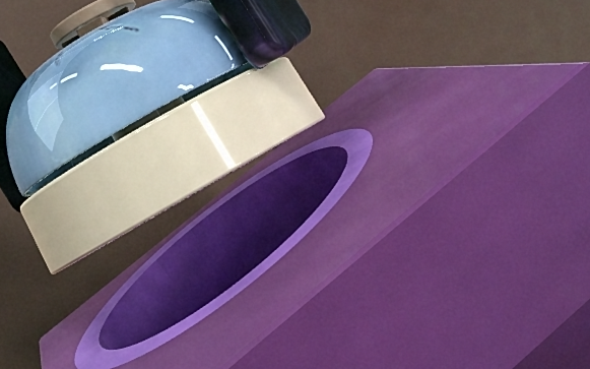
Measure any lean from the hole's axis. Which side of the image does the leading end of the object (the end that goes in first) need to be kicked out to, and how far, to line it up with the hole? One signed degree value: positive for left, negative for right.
-8.2°

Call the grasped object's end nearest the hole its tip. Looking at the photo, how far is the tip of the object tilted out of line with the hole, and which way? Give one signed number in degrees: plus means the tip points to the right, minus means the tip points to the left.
-8.2°

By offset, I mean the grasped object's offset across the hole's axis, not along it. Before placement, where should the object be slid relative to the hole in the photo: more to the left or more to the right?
It should be slid more to the left.

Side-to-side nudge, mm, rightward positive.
-0.8 mm

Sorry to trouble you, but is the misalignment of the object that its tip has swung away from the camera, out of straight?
No

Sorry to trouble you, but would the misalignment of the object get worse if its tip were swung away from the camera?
No

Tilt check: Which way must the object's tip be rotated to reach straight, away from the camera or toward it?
The tip must be rotated 10.2° away from the camera.

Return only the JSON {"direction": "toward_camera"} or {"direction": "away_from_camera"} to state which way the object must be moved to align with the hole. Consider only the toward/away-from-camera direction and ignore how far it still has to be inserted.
{"direction": "away_from_camera"}

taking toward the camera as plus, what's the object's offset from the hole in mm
+5.8 mm

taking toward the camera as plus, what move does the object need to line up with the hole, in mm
-5.8 mm
